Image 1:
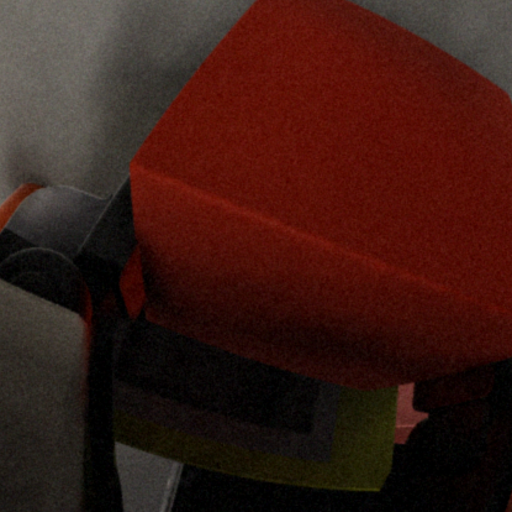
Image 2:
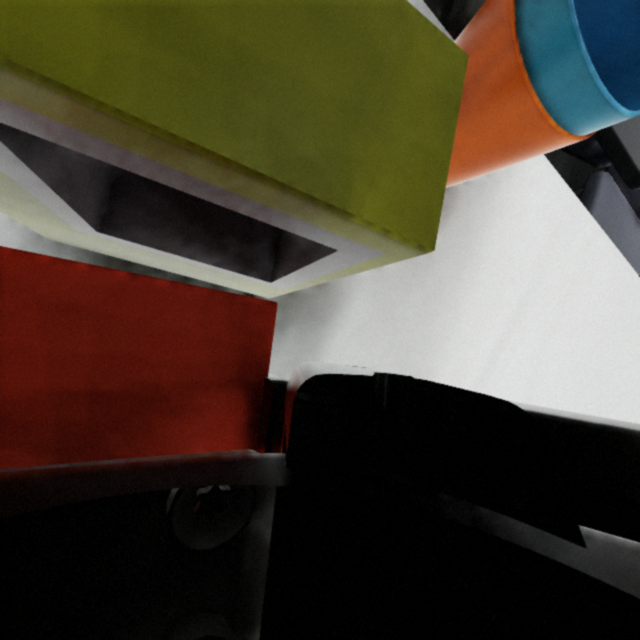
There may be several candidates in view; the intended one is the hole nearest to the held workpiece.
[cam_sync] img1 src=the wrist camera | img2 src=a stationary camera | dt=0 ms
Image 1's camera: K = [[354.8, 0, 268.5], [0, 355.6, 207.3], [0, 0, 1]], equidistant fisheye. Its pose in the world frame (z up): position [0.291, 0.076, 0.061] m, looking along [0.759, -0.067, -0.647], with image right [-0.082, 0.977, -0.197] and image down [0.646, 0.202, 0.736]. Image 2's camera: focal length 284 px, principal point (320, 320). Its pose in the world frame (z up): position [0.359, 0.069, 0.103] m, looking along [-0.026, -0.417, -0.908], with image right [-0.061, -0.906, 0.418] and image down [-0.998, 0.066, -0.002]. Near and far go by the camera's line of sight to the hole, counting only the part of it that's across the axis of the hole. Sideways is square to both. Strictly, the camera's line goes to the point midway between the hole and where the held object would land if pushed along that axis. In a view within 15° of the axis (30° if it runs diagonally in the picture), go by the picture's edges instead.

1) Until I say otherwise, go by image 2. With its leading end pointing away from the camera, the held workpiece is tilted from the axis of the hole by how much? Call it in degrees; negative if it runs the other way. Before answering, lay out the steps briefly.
Leading end at (153, 297)
30 mm back along its center line: (131, 409)
If it were straight, that would be at (124, 406)
The difference has a component of 3.4 px toward the camera
At about 1.16 px/mm, that's 3.4 / 1.16 = 2.9 mm
Its rear end leans asin(2.9 / 30) = 6° that way, so its leading end points away from the camera
Final answer: 6
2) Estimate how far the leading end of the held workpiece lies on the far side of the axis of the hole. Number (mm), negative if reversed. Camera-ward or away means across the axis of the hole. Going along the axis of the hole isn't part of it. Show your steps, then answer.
Image 2: leading end at (153, 297), hole at (194, 239)
Image 1: leading end at (289, 261), hole at (235, 314)
Let g be the gap along the axis, d the offset away from image 2's camera, and s the offset to the right in image 2
s ≈ -5.7 mm
In image 2 it looks 18.5 mm out along the axis: 0.97 g + 0.25 d + 0.01 s = 18.5
In image 1 it looks 18.9 mm out along the axis: 0.42 g + 0.85 d - 0.32 s = 18.9
Solving: g = 16.0 mm, d = 12.2 mm
Final answer: 12.2
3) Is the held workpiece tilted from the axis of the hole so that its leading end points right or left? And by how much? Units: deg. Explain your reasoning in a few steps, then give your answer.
Leading end at (153, 297)
30 mm back along its center line: (131, 409)
If it were straight, that would be at (124, 406)
The difference has a component of 8.0 px right
At about 4.48 px/mm, that's 8.0 / 4.48 = 1.8 mm
Its rear end leans asin(1.8 / 30) = 3° that way, so its leading end points left
Final answer: left, 3°
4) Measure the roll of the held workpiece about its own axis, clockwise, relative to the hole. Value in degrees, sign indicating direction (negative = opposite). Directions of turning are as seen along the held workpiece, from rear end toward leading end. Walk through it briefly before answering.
Across its leading end, its midline runs from (22, 273) to (250, 314)
Matched to the hole, that would run from (24, 274) to (251, 313)
So it's rolled about 2° clockwise
Final answer: 2
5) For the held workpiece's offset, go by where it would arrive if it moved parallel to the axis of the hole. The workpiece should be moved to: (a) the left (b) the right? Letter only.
b
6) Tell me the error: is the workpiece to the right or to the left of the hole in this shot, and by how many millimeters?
To the left, 5.7 millimeters
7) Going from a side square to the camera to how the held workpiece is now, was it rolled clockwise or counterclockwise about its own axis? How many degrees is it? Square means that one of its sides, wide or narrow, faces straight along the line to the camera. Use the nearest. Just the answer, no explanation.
counterclockwise, 4°
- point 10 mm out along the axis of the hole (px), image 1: (247, 302)
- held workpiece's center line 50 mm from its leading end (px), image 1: (402, 123)
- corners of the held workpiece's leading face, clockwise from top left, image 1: (224, 148), (388, 216), (365, 391), (145, 319)
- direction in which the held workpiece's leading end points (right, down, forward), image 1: [-0.28, 0.51, 0.81]
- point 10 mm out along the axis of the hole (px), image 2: (184, 277)
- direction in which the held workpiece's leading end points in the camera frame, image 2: [0.11, -0.98, 0.15]
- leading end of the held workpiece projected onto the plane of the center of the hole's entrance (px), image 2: (168, 242)
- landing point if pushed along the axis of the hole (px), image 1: (267, 285)
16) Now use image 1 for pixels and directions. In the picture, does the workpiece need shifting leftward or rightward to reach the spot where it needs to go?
It needs shifting leftward.
